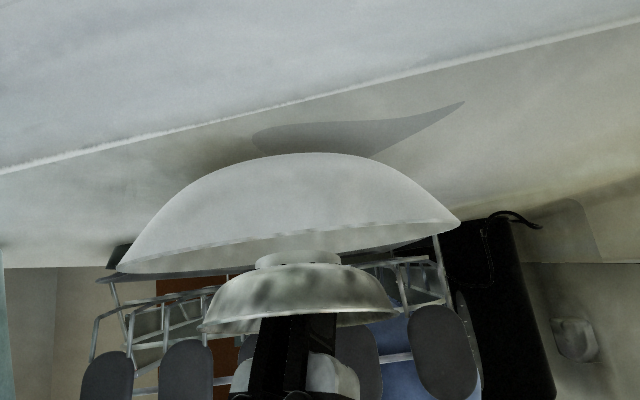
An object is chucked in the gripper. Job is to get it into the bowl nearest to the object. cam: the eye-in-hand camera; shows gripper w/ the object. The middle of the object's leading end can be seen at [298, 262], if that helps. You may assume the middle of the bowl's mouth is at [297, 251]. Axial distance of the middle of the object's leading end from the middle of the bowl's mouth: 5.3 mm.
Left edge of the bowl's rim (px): [146, 272]
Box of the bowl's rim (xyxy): [125, 220, 449, 272]
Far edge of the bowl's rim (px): [298, 257]
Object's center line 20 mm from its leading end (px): [300, 309]
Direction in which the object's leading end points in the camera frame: [-0.07, -0.89, 0.45]
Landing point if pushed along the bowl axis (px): [297, 251]
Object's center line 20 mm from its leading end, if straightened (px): [304, 309]
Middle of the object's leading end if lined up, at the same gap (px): [298, 262]

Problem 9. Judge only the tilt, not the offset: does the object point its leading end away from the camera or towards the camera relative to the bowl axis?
Away

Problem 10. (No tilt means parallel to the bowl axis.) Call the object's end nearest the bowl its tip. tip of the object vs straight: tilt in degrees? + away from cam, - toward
+14°

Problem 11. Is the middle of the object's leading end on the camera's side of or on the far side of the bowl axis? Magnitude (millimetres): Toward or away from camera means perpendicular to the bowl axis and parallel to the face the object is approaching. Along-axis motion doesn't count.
Can't tell exactly from this view: somewhere between 7.0 mm to the camera's side and 21.0 mm to the far side. A closer look or another angle would help.

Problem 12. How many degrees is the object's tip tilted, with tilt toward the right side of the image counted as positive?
5°
